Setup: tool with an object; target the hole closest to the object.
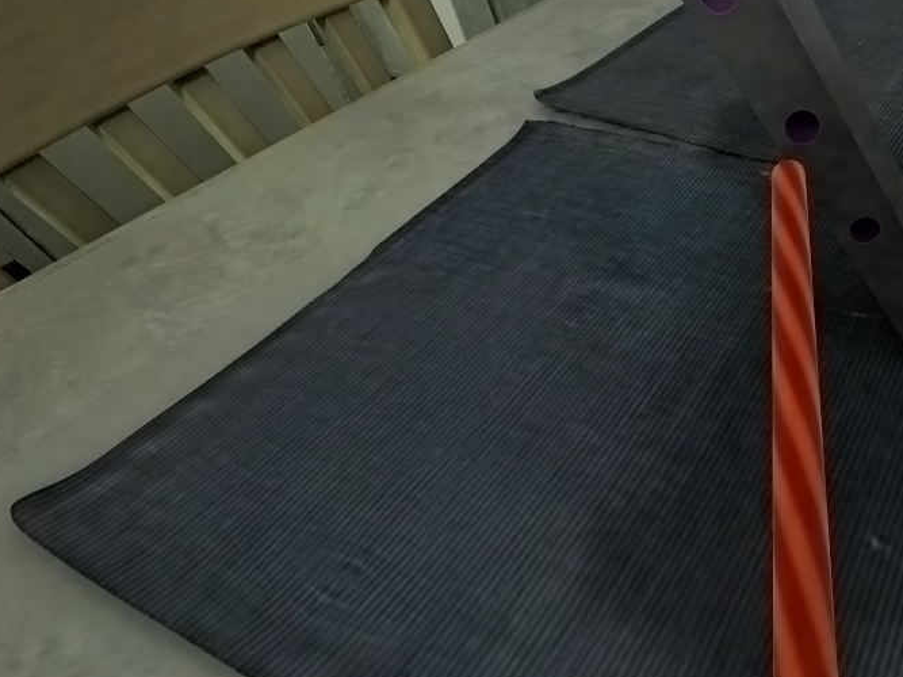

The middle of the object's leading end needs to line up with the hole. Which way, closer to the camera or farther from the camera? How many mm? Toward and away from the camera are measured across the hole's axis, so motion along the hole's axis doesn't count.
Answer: 7 mm farther
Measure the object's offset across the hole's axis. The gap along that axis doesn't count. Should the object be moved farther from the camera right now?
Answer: Yes
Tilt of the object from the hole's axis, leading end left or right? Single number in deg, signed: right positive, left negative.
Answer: -1
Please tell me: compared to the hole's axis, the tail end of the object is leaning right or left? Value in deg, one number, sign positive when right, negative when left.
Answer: 1
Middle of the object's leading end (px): [788, 174]
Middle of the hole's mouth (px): [802, 127]
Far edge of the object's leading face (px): [788, 189]
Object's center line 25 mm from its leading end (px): [790, 231]
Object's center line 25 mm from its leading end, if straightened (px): [788, 231]
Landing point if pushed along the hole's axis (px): [788, 104]
